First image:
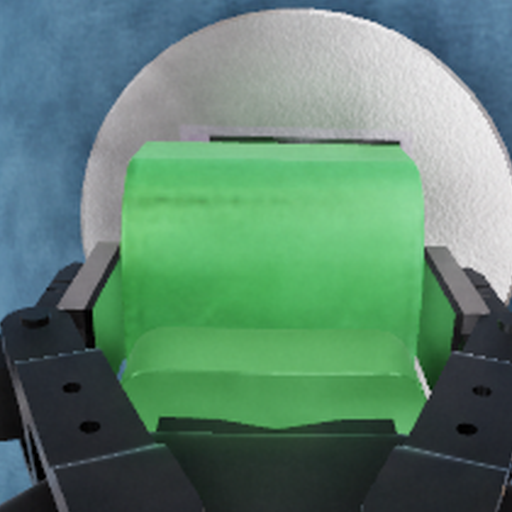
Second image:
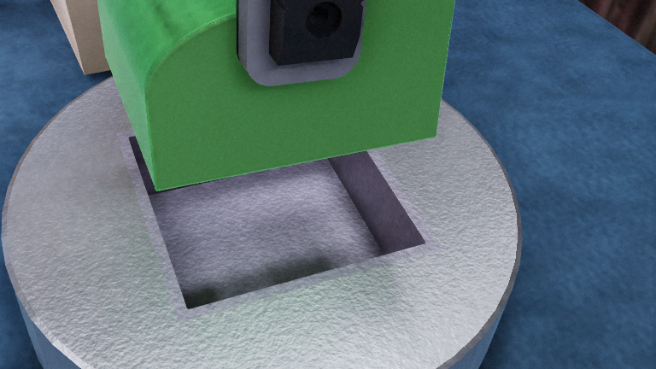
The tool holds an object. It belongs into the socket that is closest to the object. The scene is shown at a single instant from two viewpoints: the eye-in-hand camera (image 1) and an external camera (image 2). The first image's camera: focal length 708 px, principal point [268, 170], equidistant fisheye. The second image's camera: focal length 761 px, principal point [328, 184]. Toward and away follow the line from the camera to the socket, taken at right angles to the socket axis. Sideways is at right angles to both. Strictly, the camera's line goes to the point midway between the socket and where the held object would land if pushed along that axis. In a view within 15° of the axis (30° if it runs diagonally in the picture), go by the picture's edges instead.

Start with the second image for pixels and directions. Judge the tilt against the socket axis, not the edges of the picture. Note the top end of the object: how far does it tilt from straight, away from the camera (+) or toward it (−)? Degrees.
9°

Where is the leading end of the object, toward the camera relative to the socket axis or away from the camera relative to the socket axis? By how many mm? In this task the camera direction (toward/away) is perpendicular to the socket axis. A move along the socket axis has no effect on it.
toward, 2.7 mm

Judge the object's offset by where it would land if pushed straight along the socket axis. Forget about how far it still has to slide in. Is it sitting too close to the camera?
Yes

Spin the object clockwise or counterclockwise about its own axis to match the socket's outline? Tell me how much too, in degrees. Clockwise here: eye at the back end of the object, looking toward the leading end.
counterclockwise, 1°

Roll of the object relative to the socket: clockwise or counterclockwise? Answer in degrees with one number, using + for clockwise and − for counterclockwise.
1
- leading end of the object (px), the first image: [270, 263]
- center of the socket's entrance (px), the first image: [292, 241]
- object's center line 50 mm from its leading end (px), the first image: [272, 354]
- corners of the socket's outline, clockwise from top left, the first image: [188, 134], [403, 140], [392, 343], [194, 330]
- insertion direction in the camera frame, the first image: [0.16, -0.19, 0.97]
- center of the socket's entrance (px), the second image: [270, 187]
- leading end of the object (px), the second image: [259, 94]
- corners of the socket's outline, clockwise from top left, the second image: [128, 137], [331, 97], [426, 243], [187, 309]
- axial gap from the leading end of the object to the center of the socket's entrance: 34.2 mm
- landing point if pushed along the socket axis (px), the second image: [257, 194]
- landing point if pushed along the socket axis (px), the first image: [288, 228]

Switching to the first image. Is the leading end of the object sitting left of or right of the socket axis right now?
left

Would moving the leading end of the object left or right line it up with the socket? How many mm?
right, 2.9 mm
